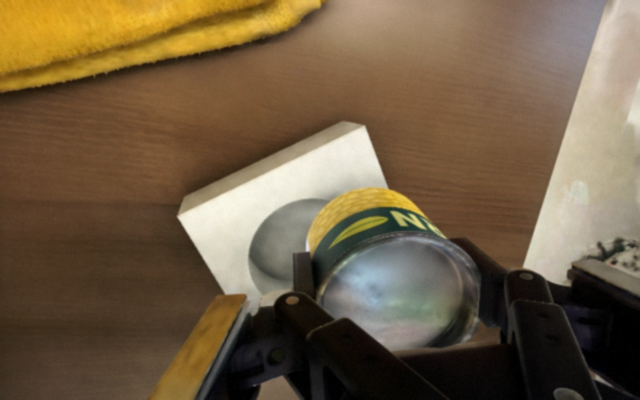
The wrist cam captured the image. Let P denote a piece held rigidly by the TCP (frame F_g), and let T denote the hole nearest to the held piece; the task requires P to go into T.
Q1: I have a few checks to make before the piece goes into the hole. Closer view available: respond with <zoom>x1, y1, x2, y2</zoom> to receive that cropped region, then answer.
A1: <zoom>170, 20, 550, 400</zoom>
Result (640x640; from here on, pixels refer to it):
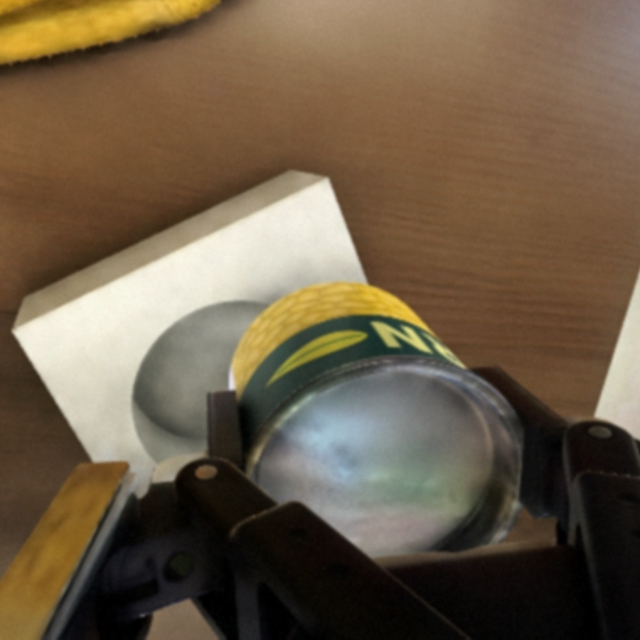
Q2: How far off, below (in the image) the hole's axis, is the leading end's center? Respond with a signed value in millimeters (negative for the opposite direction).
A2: -8.5
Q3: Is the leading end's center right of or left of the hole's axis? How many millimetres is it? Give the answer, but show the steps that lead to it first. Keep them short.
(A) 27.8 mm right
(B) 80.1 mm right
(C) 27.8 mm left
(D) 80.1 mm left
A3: Leading end at (332, 379), hole at (234, 398)
Gap along the axis ≈ 12.5 mm
Pushed straight in, it lands at (318, 365)
Its miss has a component of 83.9 px right
Scale that way ≈ 3.02 px/mm
Offset = 83.9 / 3.02 = 27.8 mm
So: A
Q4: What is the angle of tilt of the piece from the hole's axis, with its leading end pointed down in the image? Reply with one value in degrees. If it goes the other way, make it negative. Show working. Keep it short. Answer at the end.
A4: Leading end at (332, 379)
50 mm back along its center line: (378, 478)
If it were straight, that would be at (412, 461)
The difference has a component of 14.3 px down in the image
At about 3.89 px/mm, that's 14.3 / 3.89 = 3.7 mm
Its rear end leans asin(3.7 / 50) = 4° that way, so its leading end points up in the image
So: -4
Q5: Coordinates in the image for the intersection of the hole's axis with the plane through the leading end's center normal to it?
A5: (243, 415)
